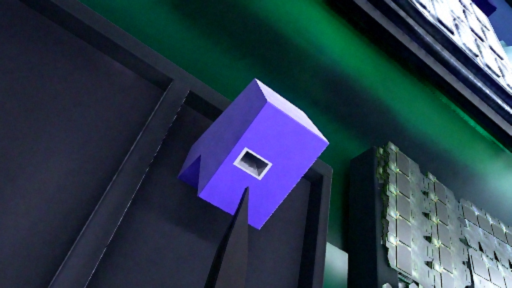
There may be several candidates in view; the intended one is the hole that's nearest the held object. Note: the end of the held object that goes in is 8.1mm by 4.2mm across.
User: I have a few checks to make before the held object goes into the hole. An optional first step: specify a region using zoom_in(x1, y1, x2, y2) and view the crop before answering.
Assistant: zoom_in(170, 100, 300, 230)
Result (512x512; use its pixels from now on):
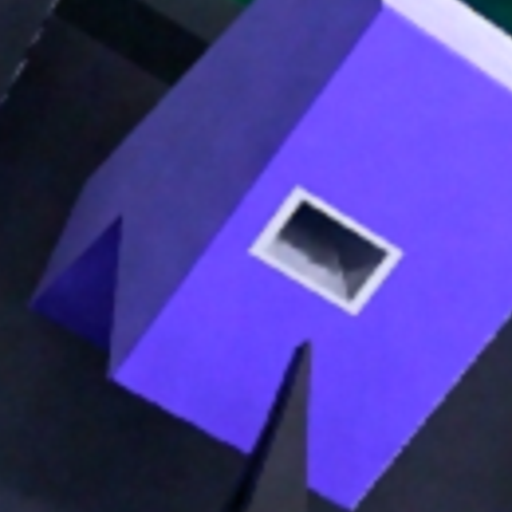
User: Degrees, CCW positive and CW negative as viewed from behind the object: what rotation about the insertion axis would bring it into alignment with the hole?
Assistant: 13°
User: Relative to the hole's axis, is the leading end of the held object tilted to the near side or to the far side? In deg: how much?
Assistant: 1° to the near side
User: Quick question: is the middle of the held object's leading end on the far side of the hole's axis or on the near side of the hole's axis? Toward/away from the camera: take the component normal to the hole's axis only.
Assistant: far side
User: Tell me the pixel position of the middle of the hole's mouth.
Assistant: x=326, y=252
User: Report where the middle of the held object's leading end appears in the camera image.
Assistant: x=303, y=346
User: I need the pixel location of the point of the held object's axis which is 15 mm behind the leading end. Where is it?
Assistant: x=280, y=444
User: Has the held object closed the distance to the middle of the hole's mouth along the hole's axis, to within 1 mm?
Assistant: no
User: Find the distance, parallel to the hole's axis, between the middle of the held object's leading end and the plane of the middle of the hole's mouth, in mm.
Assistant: 15 mm
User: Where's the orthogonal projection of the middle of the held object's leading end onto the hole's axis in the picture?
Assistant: x=343, y=320
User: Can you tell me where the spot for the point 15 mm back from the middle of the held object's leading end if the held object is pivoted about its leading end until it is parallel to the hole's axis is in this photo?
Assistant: x=319, y=434
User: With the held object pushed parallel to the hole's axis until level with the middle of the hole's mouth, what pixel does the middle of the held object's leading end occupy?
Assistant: x=291, y=275
